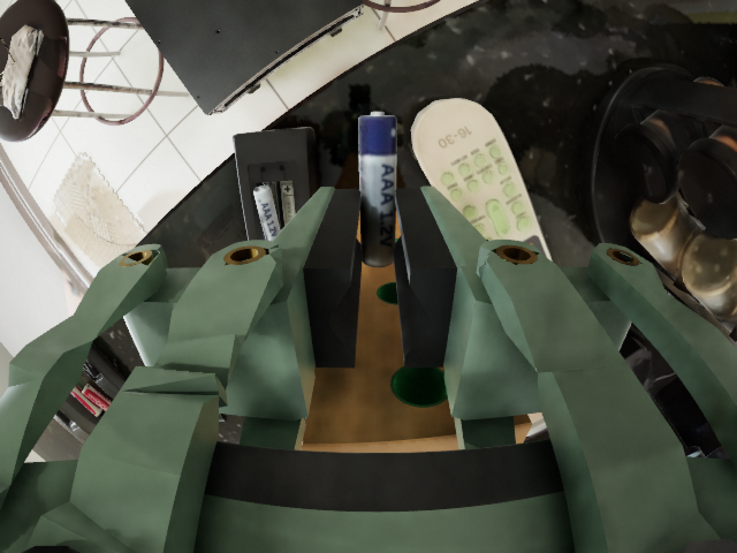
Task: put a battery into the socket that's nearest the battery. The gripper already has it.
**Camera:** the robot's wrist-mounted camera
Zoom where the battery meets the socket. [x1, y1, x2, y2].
[250, 120, 490, 360]
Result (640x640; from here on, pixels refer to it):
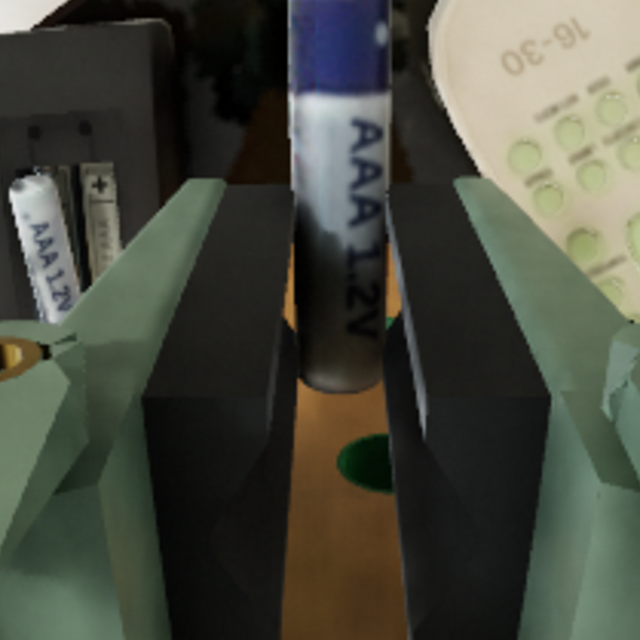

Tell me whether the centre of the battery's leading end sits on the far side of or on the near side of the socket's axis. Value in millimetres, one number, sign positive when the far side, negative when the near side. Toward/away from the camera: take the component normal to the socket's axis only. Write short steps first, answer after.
Leading end at x=340, y=378, socket at x=395, y=462
Gap along the axis ≈ 12.6 mm
Pushed straight in, it lands at x=339, y=471
Its miss has a component of 11.2 px to the near side
Scale that way ≈ 4.32 px/mm
Offset = 11.2 / 4.32 = 2.6 mm
=> -2.6

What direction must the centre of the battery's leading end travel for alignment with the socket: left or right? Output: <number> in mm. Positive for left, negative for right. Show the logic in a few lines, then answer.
Leading end at x=340, y=378, socket at x=395, y=462
Gap along the axis ≈ 12.6 mm
Pushed straight in, it lands at x=339, y=471
Its miss has a component of 54.8 px left
Scale that way ≈ 8.13 px/mm
Offset = 54.8 / 8.13 = 6.7 mm
=> -6.7
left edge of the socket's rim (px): x=342, y=460
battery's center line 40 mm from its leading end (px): x=340, y=22
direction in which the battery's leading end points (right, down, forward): [0.01, 0.87, 0.49]
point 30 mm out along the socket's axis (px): x=403, y=227
